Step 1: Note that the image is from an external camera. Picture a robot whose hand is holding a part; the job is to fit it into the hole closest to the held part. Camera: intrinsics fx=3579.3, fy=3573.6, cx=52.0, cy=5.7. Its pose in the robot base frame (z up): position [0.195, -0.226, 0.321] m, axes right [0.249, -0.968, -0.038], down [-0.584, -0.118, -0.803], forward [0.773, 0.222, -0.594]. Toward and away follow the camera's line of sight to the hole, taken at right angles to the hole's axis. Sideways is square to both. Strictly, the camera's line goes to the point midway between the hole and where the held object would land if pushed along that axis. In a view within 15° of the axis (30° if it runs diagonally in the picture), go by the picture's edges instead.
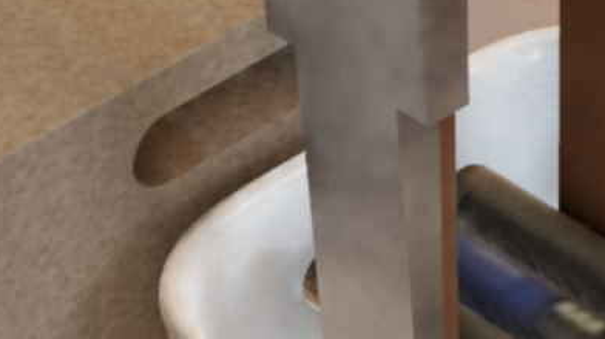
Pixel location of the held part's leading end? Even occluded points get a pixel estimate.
[396, 232]
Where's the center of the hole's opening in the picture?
[232, 110]
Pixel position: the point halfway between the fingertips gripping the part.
[510, 311]
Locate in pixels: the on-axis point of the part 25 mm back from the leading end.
[542, 324]
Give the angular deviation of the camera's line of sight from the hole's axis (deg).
55°
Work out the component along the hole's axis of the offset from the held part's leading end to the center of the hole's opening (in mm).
23.1 mm
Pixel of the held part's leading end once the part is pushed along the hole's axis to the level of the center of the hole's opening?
[265, 146]
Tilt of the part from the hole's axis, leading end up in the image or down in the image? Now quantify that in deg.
down, 1°
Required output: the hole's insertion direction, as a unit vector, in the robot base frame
[0.57, 0.82, 0.00]
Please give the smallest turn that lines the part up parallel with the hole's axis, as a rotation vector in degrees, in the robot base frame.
[3, -2, 2]
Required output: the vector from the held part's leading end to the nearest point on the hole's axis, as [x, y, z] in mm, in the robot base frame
[-4.5, 3.1, 8.8]
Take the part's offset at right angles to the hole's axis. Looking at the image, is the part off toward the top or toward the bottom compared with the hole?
It's off toward the bottom of the image.
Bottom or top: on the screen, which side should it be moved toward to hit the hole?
top
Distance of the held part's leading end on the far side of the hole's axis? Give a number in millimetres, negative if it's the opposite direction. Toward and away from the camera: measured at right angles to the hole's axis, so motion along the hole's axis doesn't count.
10.3
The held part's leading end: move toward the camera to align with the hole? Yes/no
yes
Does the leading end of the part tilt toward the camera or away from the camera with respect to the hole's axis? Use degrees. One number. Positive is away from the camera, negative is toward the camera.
5
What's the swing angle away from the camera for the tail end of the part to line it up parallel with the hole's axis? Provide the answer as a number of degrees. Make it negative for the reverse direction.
5
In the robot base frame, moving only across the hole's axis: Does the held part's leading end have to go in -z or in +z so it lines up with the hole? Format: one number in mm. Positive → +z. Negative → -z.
8.8
